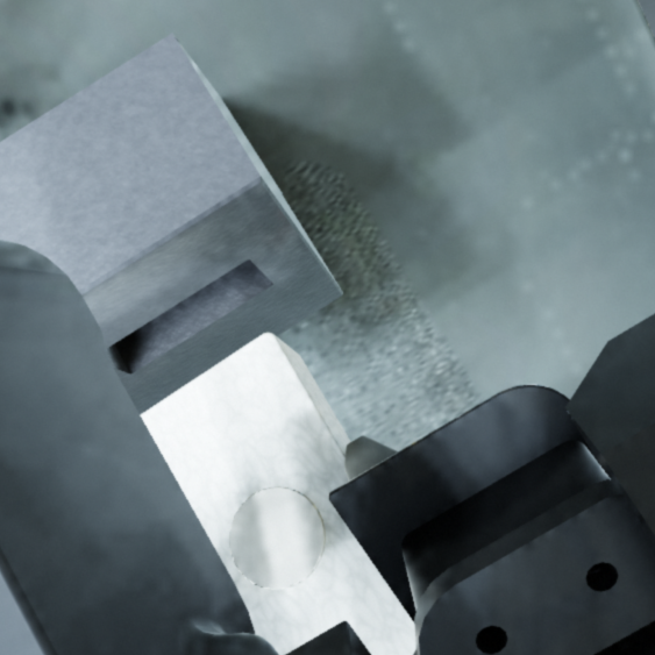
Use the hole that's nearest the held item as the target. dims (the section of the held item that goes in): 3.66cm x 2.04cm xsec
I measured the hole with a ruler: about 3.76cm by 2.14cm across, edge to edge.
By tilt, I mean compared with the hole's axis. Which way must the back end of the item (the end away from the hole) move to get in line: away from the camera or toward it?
Away from the camera
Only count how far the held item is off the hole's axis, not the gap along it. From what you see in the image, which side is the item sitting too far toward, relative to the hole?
The left
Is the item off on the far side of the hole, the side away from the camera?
Yes
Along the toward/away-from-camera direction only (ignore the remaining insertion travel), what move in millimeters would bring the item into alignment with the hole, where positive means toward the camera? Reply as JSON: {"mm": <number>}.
{"mm": 1.5}
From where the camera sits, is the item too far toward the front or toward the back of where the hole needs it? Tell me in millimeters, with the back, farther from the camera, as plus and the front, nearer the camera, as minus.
+1.5 mm
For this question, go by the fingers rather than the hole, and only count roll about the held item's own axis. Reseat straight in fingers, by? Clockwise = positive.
-2.2°
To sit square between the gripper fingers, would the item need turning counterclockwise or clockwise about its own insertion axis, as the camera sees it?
Counterclockwise
